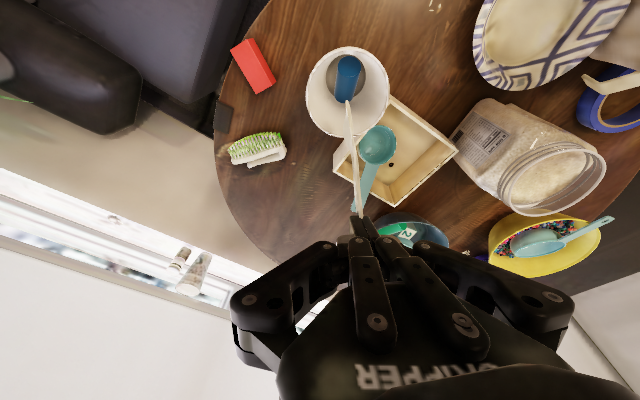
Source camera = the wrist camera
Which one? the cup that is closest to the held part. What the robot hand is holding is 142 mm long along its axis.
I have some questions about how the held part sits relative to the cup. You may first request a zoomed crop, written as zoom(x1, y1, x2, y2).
zoom(230, 0, 450, 220)
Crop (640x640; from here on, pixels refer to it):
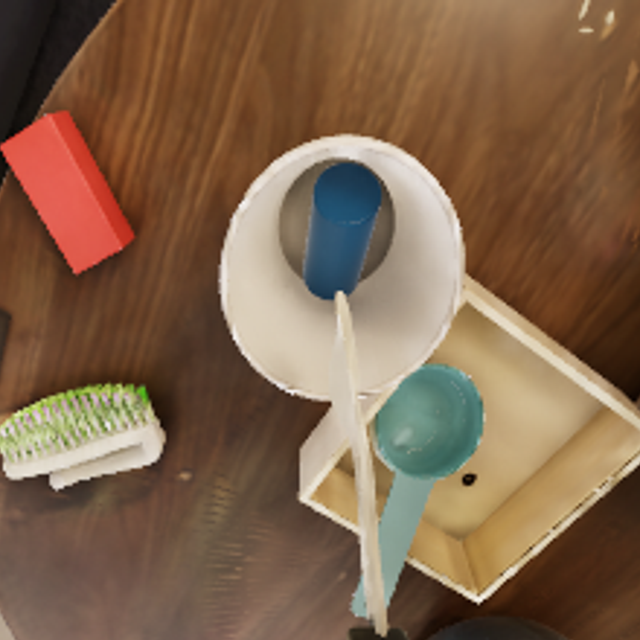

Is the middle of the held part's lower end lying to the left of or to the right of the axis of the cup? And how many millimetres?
right, 0.9 mm

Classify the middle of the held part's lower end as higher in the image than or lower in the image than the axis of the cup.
lower

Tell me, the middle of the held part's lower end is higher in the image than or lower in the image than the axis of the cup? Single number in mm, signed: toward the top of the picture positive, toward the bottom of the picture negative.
-3.8

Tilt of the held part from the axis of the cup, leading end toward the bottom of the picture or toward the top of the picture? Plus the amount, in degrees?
up, 22°

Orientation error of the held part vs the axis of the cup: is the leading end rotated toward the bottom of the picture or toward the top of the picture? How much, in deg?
up, 22°

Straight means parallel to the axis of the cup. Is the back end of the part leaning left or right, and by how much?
Right, 5°

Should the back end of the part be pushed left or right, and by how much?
Left, 5°
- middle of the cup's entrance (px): (338, 285)
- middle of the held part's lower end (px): (342, 311)
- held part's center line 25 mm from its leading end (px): (348, 363)
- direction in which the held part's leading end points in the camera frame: [-0.02, -0.87, 0.49]
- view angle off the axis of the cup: 14°
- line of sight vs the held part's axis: 39°

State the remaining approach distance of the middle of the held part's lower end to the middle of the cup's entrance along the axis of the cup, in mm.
Can't tell exactly from nearly end-on: about 0 to 27 mm. A side view would settle it.
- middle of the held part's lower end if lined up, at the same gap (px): (340, 300)
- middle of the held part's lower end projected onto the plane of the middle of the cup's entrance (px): (340, 296)
